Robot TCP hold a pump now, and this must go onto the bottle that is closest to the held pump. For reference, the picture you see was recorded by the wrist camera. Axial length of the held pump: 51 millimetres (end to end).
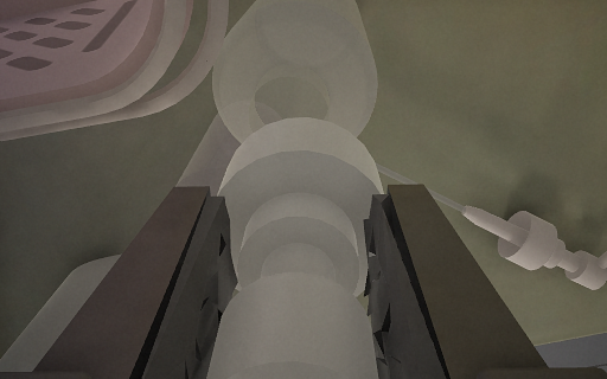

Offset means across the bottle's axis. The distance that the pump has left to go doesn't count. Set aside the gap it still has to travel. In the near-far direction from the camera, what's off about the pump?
It's too near the camera.
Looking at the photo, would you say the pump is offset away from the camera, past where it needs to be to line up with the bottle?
No
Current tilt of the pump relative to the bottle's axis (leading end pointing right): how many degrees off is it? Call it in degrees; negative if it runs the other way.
-1
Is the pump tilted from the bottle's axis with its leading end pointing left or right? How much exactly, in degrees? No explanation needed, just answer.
1 degree left
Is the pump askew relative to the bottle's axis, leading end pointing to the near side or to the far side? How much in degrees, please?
0 degrees
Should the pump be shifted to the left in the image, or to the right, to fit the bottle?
It should be shifted to the left.
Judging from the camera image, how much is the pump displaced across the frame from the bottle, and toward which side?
4.7 mm toward the right
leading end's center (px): (302, 191)
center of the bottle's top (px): (291, 100)
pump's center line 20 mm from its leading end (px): (298, 257)
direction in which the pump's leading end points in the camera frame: [0.03, -0.43, 0.90]
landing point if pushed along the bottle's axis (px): (312, 90)
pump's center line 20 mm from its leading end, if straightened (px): (296, 256)
